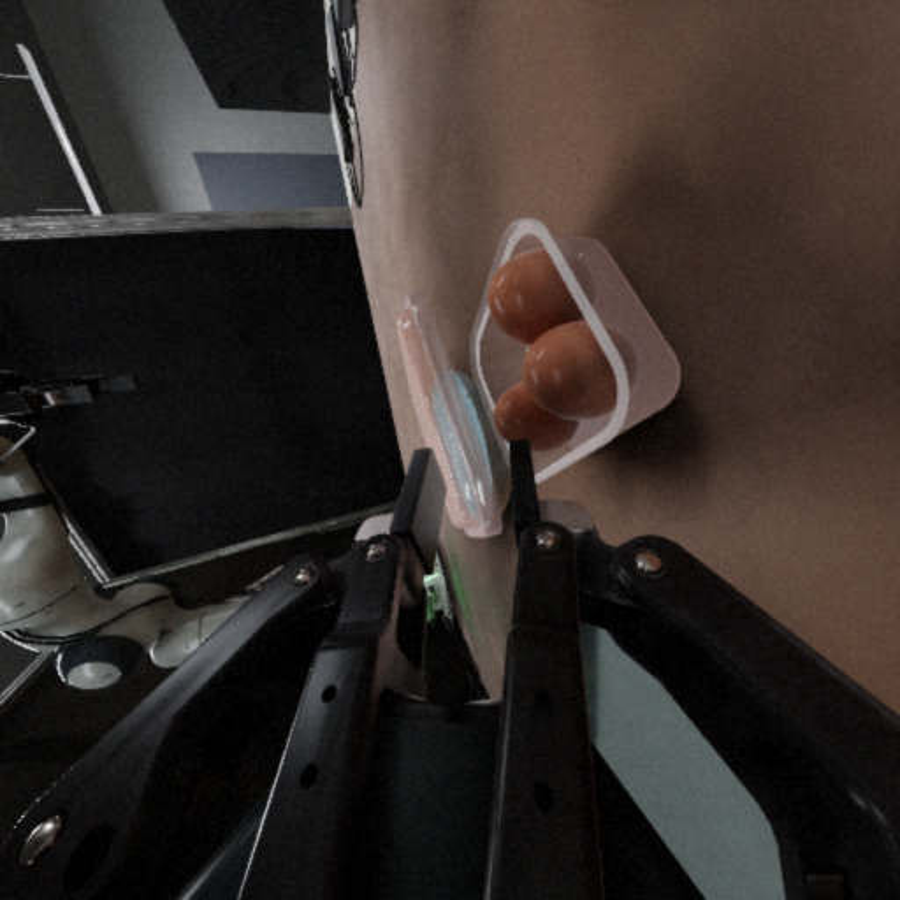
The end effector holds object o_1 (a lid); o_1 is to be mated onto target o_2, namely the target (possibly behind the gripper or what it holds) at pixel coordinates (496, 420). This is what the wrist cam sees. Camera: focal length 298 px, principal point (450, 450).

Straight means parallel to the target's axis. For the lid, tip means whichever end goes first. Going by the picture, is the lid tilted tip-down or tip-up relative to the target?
tip-up
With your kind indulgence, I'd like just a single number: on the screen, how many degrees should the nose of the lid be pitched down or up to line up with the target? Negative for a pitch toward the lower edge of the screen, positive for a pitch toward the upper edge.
-4°
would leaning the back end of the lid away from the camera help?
no
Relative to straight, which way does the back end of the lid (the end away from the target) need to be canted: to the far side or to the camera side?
Camera side
